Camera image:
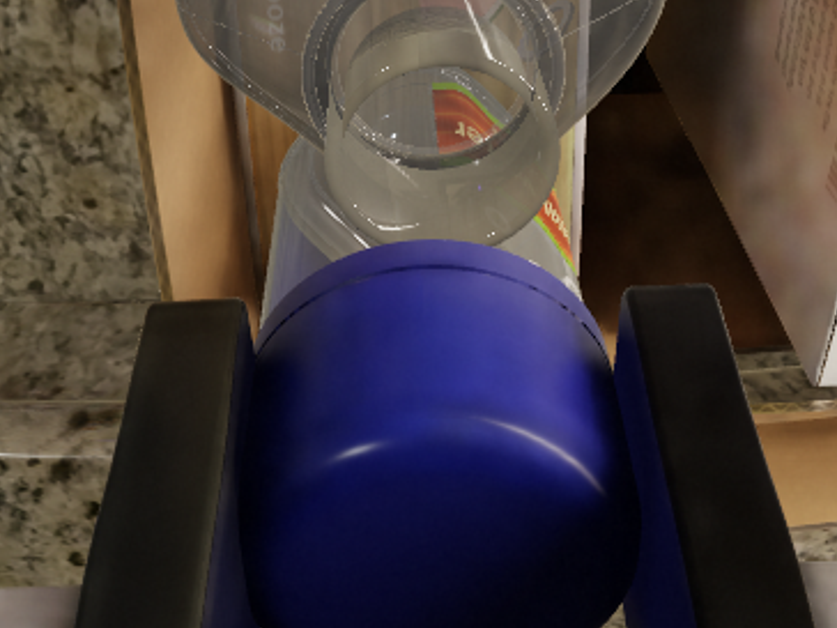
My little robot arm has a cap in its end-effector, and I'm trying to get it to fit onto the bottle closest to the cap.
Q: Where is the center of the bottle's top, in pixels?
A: [442, 159]
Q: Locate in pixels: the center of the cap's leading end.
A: [428, 391]
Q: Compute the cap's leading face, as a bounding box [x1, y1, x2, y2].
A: [247, 236, 608, 519]
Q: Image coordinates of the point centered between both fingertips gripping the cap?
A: [430, 378]
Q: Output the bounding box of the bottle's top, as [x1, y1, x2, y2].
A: [325, 51, 560, 257]
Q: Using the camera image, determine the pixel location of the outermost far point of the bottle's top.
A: [450, 258]
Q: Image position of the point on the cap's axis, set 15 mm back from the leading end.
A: [433, 516]
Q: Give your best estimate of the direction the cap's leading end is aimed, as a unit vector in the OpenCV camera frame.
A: [0.02, -0.41, 0.91]
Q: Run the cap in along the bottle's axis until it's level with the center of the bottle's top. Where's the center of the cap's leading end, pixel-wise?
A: [416, 191]
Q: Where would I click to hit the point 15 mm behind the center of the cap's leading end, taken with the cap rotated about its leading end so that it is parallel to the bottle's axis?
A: [436, 520]
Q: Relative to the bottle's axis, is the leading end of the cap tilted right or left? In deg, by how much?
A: 1° right
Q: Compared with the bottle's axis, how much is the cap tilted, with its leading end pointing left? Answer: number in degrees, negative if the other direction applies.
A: -1
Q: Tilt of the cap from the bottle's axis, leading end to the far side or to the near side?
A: far side
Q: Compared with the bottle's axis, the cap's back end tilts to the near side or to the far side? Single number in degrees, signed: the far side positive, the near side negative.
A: -2
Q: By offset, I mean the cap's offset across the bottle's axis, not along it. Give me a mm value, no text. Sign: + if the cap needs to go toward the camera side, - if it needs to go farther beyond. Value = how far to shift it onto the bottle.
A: 3.6
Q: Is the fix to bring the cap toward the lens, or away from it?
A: Toward the lens, 3.6 mm.
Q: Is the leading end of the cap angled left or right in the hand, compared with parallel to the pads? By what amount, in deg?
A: 0°
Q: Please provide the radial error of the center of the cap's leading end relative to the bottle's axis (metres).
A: 0.0048
